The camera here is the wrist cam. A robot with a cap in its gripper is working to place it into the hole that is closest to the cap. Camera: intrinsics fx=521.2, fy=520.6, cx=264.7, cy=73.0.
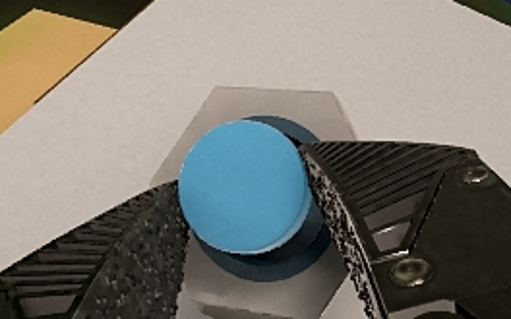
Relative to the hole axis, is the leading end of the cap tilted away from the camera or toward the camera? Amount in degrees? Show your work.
Leading end at (250, 189)
10 mm back along its center line: (244, 185)
If it were straight, that would be at (239, 189)
The difference has a component of 5.4 px toward the camera
At about 3.72 px/mm, that's 5.4 / 3.72 = 1.5 mm
Its back end leans asin(1.5 / 10) = 9° that way, so its leading end points away from the camera
Answer: away, 9°
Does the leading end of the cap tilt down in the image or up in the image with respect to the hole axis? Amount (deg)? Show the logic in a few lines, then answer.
Leading end at (250, 189)
10 mm back along its center line: (244, 185)
If it were straight, that would be at (239, 189)
The difference has a component of 3.0 px up in the image
At about 3.99 px/mm, that's 3.0 / 3.99 = 0.8 mm
Its back end leans asin(0.8 / 10) = 5° that way, so its leading end points down in the image
Answer: down, 5°
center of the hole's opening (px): (261, 195)
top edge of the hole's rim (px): (260, 129)
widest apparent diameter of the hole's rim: 136 px
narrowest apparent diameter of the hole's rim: 127 px
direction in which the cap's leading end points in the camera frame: [0.12, 0.29, 0.95]
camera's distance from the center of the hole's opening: 15.6 cm
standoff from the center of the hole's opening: 9.9 mm
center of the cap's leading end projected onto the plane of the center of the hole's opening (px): (260, 189)
